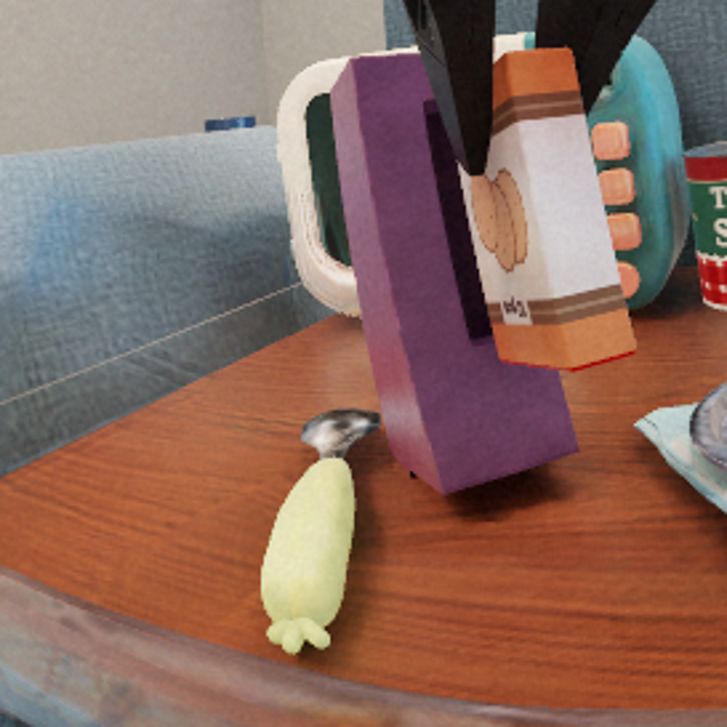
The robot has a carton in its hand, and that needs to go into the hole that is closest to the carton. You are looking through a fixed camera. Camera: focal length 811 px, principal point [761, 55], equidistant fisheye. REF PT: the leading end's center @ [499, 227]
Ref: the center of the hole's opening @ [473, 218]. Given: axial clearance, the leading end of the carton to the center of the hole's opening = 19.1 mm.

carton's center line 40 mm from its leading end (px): [554, 209]
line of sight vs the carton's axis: 19°
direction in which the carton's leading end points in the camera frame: [-0.59, 0.29, 0.75]
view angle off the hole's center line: 19°
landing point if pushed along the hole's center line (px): [478, 233]
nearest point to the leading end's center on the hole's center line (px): [494, 211]
